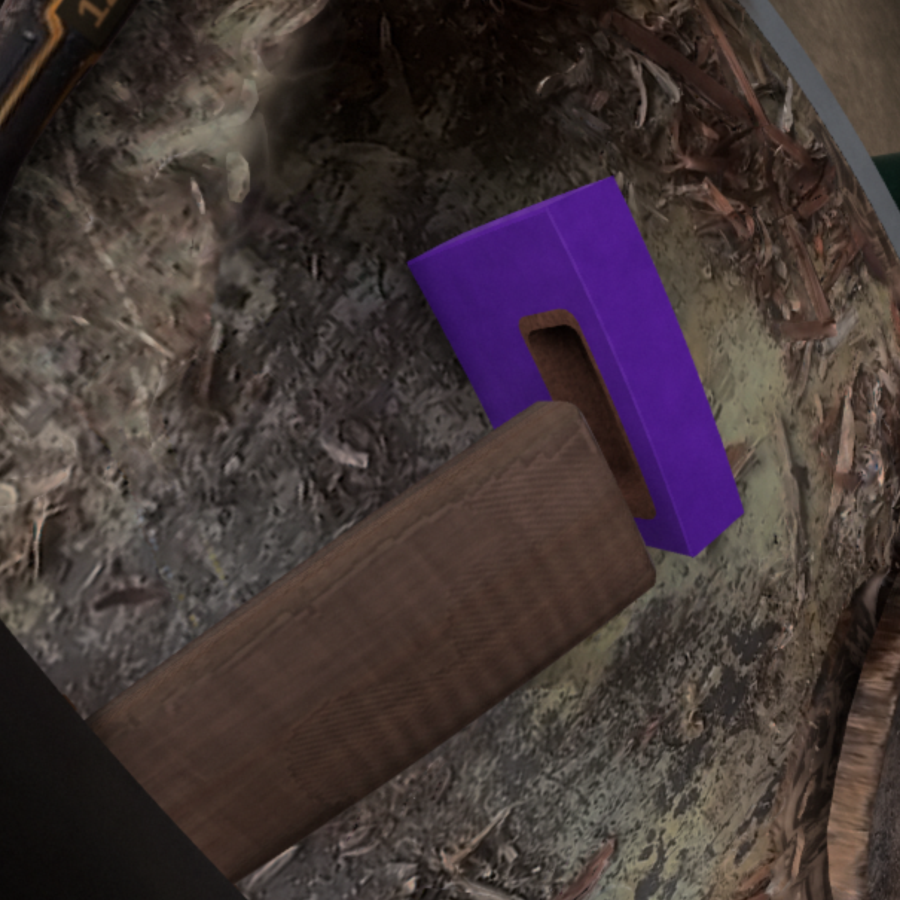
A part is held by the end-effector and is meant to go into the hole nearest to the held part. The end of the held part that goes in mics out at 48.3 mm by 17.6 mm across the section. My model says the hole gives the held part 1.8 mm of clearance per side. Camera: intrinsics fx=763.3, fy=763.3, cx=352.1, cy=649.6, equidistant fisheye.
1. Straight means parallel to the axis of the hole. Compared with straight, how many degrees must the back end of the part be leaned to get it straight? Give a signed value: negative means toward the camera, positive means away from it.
-7°

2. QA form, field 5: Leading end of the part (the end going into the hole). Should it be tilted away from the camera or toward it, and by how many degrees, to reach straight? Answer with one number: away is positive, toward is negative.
7°

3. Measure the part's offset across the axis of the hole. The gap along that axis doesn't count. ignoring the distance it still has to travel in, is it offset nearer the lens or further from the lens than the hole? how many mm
nearer the lens, 18 mm

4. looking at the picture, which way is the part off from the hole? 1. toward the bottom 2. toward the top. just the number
1

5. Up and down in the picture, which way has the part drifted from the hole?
Down

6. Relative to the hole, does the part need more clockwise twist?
Yes.

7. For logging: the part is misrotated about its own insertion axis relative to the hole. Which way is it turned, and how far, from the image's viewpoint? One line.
counterclockwise 2 degrees

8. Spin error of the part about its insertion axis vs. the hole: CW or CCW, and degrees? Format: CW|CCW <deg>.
CCW 2
